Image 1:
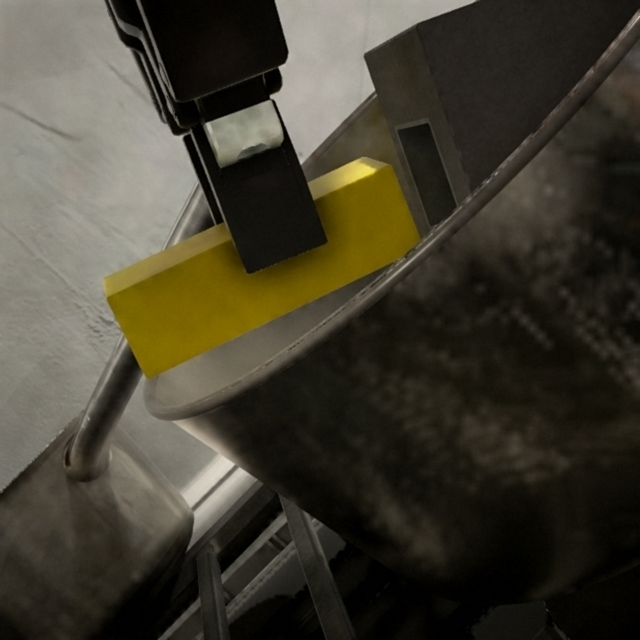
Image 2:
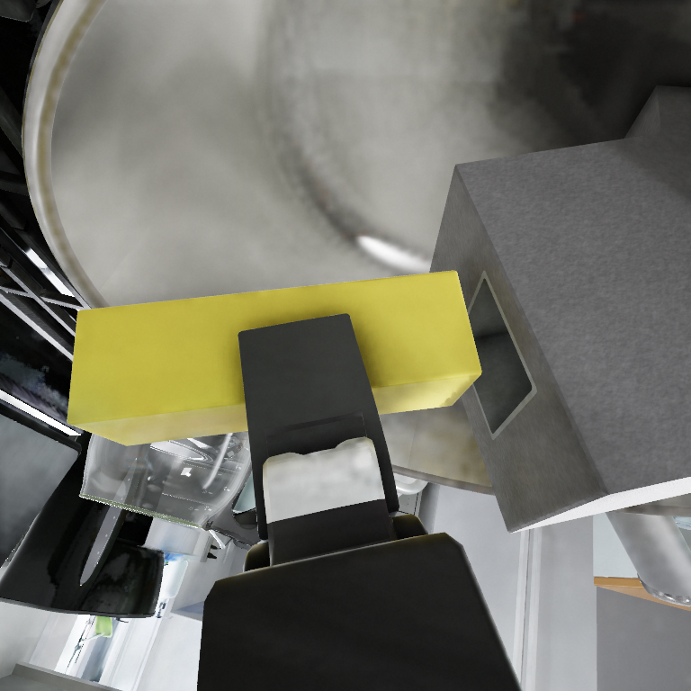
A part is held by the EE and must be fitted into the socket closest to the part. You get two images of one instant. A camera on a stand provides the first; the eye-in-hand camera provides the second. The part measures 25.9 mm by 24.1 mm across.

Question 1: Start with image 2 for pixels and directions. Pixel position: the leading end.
(455, 342)

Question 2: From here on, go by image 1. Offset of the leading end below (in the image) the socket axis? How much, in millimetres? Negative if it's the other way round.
2.1

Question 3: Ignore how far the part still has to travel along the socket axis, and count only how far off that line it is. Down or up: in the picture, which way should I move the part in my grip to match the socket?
up

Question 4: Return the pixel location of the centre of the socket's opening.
(429, 178)

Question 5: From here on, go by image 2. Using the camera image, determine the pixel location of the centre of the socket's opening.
(488, 360)

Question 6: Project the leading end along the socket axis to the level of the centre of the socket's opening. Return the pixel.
(493, 335)

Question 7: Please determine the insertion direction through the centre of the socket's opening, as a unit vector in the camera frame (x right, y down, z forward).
[0.98, -0.18, 0.08]

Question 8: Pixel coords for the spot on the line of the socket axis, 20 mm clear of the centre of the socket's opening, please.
(410, 375)

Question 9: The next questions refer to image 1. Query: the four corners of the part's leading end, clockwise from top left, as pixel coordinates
(364, 155), (391, 164), (424, 247), (395, 232)

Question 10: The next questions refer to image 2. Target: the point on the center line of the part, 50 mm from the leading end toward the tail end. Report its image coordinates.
(239, 367)

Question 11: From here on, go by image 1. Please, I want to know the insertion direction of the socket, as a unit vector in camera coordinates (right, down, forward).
[0.92, -0.37, 0.13]

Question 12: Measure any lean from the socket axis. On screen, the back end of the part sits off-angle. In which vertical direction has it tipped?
Down

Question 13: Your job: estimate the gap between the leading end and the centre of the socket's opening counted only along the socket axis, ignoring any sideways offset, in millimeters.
9.3 mm

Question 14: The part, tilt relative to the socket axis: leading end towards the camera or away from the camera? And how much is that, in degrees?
towards, 1°

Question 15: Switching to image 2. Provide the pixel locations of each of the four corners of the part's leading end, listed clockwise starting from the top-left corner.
(457, 268), (483, 373), (453, 406), (434, 319)

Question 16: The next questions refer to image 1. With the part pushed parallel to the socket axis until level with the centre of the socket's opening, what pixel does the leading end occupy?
(424, 188)

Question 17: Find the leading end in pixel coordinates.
(393, 200)

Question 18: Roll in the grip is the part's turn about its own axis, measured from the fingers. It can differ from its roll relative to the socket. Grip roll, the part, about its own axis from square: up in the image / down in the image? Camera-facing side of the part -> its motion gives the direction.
down

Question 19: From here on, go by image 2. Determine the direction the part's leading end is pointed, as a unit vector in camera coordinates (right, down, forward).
[0.99, -0.11, 0.06]

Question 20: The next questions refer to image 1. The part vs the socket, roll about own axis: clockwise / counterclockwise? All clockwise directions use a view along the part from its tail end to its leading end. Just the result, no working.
clockwise

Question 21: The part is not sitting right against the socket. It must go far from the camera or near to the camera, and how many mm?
Near to the camera, by 7.9 mm.

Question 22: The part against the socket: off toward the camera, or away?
away

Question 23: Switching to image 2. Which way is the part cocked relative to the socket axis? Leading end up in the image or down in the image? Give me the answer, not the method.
down

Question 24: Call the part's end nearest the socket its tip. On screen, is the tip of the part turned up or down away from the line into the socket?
down
